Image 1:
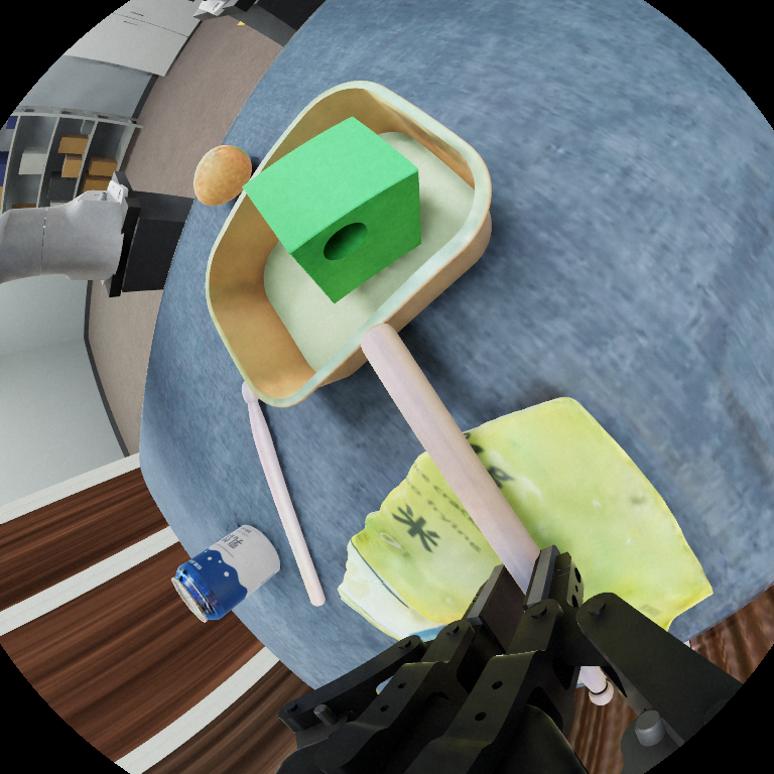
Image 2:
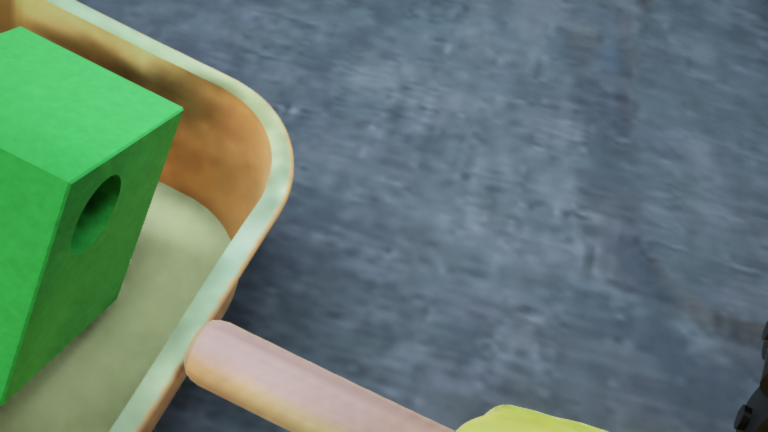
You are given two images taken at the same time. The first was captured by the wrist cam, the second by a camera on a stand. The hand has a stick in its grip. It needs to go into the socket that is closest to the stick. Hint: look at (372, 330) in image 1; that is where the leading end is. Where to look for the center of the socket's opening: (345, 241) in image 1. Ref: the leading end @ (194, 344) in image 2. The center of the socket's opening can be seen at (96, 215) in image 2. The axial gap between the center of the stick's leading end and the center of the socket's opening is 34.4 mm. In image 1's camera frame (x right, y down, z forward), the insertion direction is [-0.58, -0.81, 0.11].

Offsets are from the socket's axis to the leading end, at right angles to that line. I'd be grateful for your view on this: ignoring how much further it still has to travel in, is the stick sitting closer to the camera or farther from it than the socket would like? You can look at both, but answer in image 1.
farther
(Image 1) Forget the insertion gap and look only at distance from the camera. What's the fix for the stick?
Move it toward the camera.
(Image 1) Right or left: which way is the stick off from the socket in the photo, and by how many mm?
Left, 13.4 mm
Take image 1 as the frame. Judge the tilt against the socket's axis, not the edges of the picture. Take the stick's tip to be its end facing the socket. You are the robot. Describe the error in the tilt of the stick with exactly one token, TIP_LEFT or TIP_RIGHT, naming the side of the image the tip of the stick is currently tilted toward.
TIP_RIGHT
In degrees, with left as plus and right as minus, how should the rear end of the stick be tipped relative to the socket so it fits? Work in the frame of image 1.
-2°
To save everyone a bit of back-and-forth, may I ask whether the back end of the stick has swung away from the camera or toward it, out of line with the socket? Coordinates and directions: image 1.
Toward
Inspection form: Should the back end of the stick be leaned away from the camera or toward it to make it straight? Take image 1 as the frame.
The back end should be leaned 4° away from the camera.
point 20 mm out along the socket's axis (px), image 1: (374, 276)
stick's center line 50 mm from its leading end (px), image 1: (444, 437)
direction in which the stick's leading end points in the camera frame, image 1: [-0.54, -0.82, 0.17]
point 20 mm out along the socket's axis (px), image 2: (174, 254)
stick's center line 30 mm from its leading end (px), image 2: (317, 402)
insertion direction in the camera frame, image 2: [-0.89, -0.45, 0.05]
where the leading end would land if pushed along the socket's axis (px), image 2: (56, 273)
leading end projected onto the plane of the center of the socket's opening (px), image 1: (327, 270)
